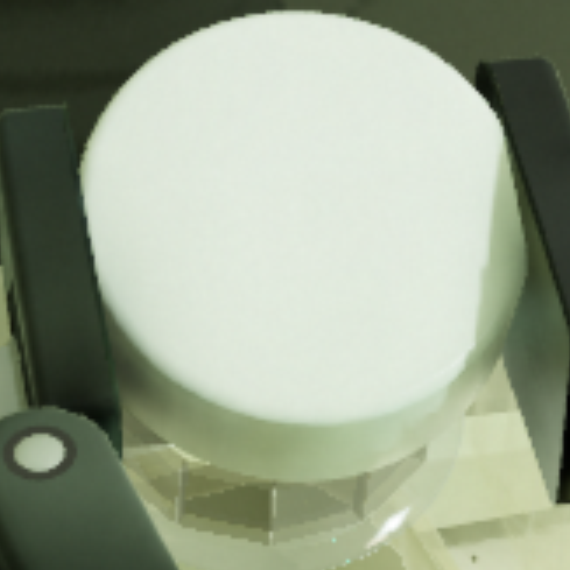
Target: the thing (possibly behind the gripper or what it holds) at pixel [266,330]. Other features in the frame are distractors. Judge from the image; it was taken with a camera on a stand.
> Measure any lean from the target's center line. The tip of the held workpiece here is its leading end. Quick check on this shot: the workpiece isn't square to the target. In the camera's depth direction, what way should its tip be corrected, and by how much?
Toward the camera, 9°
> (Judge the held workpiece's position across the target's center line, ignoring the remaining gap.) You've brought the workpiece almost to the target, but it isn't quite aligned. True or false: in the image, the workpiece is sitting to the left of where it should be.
False
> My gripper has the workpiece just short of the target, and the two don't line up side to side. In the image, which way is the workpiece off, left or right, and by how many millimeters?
Right, 2.1 mm
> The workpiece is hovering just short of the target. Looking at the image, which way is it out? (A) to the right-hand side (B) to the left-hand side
A
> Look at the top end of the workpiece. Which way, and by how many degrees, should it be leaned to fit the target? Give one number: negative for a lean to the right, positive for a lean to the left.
+3°
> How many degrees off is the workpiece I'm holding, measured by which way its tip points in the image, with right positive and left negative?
-3°
